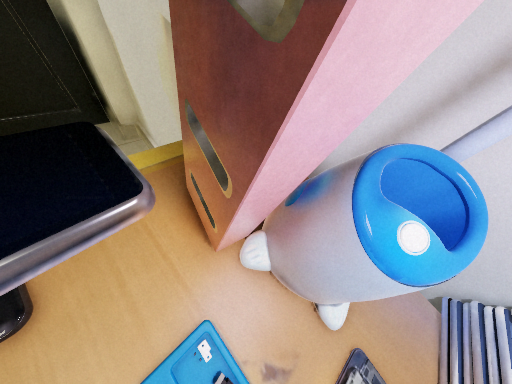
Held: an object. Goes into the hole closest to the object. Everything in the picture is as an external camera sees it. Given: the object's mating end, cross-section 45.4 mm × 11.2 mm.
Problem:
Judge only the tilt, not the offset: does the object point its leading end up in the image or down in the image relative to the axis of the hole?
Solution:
Up

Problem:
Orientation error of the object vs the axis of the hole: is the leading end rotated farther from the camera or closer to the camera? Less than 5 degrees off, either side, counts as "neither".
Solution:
Farther

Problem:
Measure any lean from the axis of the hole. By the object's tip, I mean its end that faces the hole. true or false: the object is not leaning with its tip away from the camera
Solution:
false

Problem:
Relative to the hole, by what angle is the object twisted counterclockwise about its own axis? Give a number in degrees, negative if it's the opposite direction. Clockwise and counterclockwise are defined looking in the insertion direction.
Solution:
+7

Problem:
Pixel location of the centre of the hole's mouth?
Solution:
(205, 146)

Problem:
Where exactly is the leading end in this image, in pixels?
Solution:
(130, 160)

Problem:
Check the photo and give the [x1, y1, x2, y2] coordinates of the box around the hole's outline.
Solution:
[187, 105, 228, 191]

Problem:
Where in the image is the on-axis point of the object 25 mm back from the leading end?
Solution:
(31, 194)

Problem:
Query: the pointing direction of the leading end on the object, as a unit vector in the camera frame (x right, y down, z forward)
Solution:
[0.66, -0.49, 0.57]

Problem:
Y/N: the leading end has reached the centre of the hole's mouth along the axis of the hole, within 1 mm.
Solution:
No

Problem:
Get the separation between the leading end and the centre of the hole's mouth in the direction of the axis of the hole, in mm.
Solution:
28.6 mm

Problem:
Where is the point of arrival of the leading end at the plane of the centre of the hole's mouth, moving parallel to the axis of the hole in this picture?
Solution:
(205, 147)

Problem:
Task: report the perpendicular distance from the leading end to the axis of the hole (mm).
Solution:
0.5 mm
